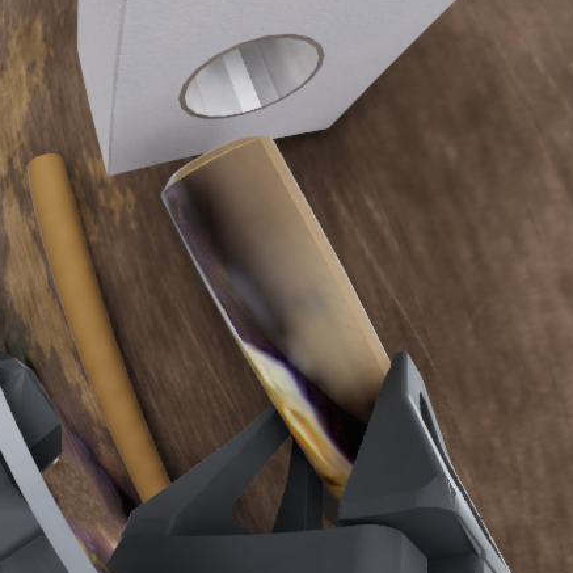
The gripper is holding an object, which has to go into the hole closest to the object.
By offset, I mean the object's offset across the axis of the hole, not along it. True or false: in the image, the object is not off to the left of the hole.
False
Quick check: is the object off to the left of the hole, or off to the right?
It's off to the left.
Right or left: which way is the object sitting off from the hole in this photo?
left
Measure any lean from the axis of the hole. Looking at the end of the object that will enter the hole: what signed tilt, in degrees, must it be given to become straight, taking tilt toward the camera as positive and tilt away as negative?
-13°
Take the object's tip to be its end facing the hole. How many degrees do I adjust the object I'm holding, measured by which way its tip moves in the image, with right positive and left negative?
7°
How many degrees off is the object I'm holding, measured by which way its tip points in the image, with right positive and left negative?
-7°
